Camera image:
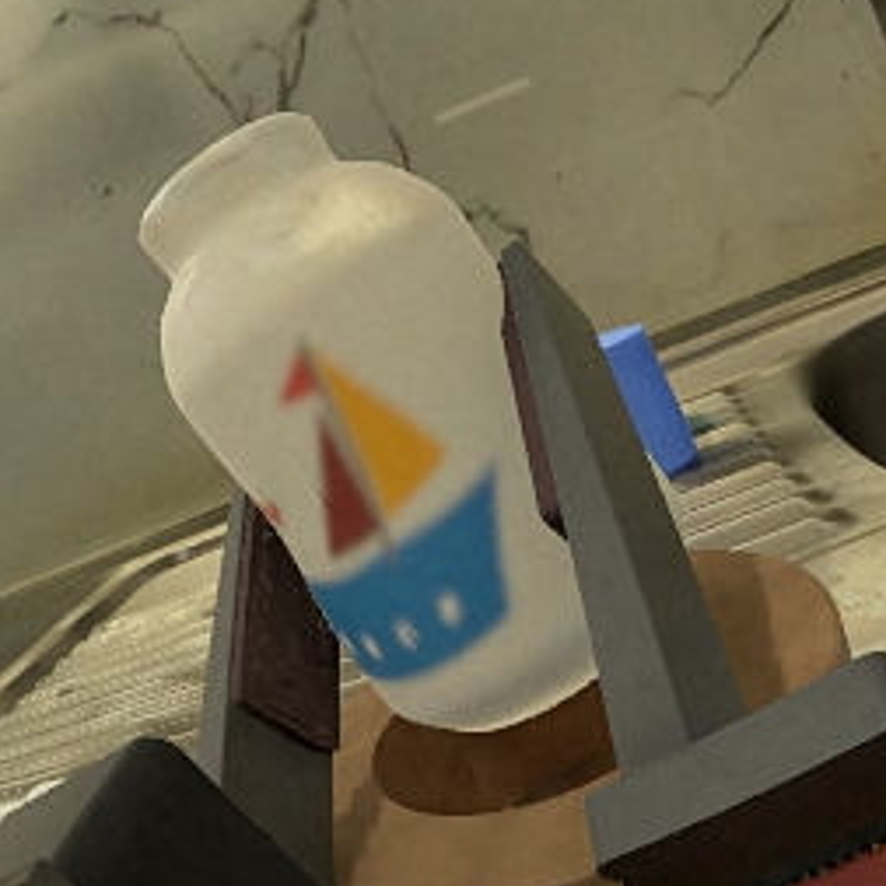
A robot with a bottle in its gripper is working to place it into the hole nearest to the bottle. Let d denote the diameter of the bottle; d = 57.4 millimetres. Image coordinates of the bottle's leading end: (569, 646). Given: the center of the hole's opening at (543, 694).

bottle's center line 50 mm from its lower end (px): (384, 399)
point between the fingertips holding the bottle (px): (408, 389)
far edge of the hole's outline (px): (517, 628)
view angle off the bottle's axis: 71°
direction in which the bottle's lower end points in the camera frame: [0.59, 0.80, 0.12]
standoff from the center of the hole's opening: 4.4 mm
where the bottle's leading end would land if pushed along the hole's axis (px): (578, 668)
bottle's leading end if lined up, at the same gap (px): (533, 672)
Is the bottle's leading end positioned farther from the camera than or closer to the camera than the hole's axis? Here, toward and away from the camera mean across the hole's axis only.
farther
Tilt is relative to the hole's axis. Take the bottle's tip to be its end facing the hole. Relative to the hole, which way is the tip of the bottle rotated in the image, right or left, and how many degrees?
Right, 13 degrees
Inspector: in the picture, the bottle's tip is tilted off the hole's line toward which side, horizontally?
Right
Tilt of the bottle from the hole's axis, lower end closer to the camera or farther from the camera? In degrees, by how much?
closer, 5°
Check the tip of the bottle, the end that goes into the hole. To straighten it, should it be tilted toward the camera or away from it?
Away from it
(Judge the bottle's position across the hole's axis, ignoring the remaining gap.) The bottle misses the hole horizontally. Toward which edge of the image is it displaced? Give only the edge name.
right
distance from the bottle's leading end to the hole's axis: 7.9 mm
